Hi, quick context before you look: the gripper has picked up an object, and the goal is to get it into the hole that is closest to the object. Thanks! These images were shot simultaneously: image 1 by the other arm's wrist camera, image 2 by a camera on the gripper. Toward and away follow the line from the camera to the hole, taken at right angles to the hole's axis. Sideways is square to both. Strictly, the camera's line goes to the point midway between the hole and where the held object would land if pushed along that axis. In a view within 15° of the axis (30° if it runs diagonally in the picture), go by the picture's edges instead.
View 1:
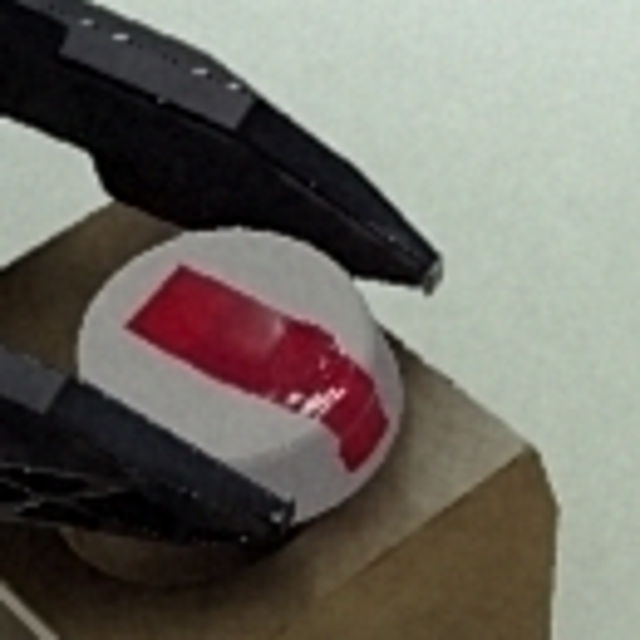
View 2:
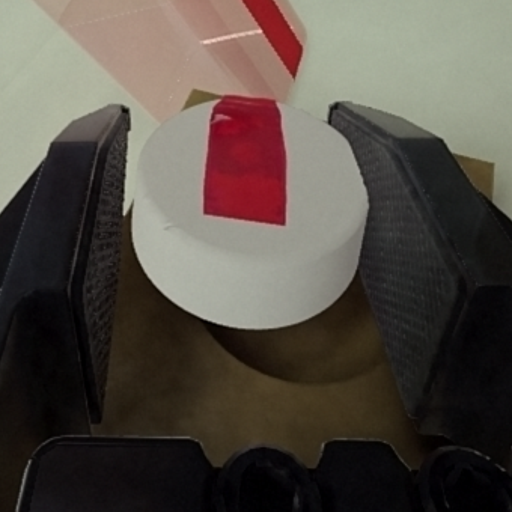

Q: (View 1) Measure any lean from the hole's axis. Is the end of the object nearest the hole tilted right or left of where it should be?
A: left

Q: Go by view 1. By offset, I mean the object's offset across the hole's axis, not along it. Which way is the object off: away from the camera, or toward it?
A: away

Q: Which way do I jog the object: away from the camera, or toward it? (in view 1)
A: toward

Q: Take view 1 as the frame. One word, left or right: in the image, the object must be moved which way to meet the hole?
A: left

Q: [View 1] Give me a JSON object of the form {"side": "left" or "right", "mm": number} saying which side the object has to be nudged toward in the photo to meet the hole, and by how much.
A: {"side": "left", "mm": 10}

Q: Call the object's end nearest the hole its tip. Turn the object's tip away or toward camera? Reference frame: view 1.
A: toward

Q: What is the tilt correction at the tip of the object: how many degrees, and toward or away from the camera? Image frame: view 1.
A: 12° toward the camera

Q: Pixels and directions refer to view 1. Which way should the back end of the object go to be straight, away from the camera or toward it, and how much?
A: Away from the camera, 12 degrees.
